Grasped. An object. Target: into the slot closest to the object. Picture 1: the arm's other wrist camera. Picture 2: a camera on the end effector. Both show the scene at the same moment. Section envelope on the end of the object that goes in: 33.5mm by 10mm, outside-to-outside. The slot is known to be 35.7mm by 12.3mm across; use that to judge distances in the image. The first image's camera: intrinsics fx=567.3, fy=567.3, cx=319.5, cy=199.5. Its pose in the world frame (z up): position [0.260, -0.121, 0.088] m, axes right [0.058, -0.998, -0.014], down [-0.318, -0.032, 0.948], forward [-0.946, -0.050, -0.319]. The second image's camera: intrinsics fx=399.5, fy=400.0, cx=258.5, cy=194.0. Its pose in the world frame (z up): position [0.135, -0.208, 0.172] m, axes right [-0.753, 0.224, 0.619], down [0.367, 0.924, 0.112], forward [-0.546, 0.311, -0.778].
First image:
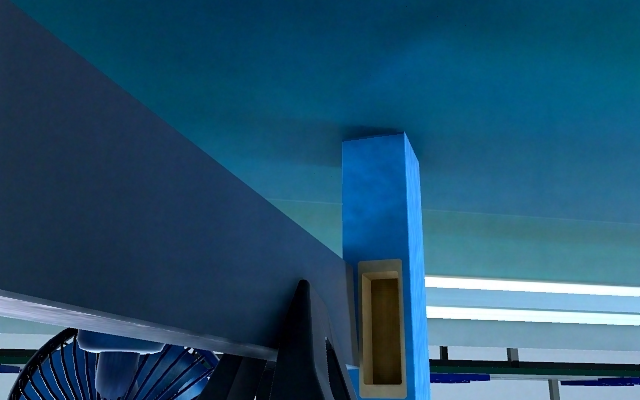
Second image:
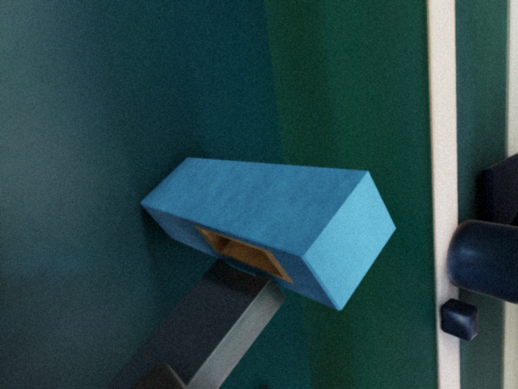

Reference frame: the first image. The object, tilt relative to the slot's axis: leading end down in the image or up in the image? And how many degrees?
Down, 1°
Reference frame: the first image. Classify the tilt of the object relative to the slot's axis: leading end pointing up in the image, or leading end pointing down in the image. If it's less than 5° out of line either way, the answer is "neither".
neither
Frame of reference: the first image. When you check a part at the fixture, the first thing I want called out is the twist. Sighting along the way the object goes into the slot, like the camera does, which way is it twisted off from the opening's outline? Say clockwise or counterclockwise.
counterclockwise
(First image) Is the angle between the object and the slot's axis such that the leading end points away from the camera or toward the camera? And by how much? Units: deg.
Toward, 1°
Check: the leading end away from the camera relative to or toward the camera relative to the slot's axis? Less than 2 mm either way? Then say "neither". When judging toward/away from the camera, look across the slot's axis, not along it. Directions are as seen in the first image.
Away
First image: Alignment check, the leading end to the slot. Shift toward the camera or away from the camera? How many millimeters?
Toward, 13 mm
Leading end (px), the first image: (342, 317)
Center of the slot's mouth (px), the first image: (381, 326)
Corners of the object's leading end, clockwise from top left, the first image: (325, 269), (353, 265), (360, 368), (330, 371)
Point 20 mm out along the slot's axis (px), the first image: (365, 319)
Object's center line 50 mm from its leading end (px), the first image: (283, 290)
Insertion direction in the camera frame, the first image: [0.32, 0.31, 0.90]
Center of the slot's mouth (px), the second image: (238, 251)
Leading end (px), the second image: (250, 275)
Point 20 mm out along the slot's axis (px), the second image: (197, 299)
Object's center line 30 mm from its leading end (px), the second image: (191, 347)
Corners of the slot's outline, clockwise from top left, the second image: (200, 229), (263, 251), (283, 277), (219, 251)
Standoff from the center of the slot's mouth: 1 mm
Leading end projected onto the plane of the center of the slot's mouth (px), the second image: (252, 273)
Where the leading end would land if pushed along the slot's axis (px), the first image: (343, 317)
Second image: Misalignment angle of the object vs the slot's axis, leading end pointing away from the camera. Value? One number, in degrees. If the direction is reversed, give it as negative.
-1
